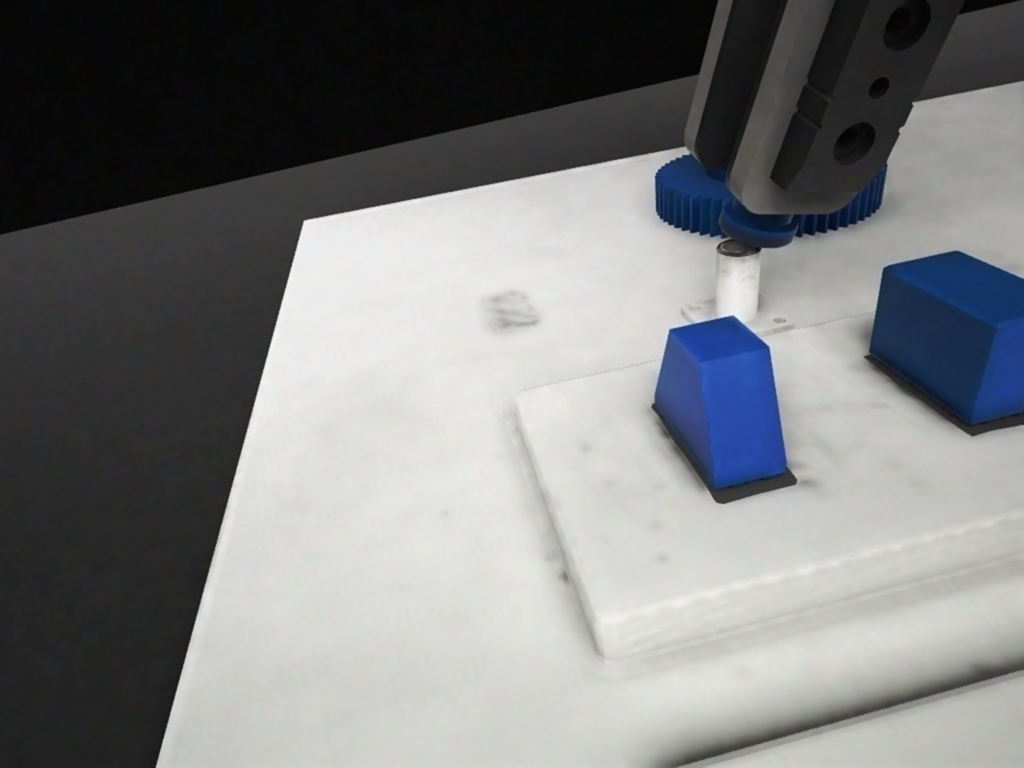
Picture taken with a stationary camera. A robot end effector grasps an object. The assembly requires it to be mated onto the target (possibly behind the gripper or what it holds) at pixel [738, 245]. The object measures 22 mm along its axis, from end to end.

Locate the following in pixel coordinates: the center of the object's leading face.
[754, 231]

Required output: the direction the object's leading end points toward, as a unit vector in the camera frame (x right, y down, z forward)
[-0.09, 0.77, 0.64]

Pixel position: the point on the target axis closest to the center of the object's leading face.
[739, 235]

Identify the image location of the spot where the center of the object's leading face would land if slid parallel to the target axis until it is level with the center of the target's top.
[754, 241]

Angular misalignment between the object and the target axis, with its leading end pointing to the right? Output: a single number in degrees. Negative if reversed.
-15

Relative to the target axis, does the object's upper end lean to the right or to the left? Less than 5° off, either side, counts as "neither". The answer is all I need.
Right

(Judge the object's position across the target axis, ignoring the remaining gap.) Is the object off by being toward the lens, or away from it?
Away from the lens, 2.0 mm.

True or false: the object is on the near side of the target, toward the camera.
False

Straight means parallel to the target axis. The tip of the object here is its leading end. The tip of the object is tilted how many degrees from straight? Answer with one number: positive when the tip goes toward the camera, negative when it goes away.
-3°

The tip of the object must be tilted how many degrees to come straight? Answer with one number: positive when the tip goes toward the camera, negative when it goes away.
+3°
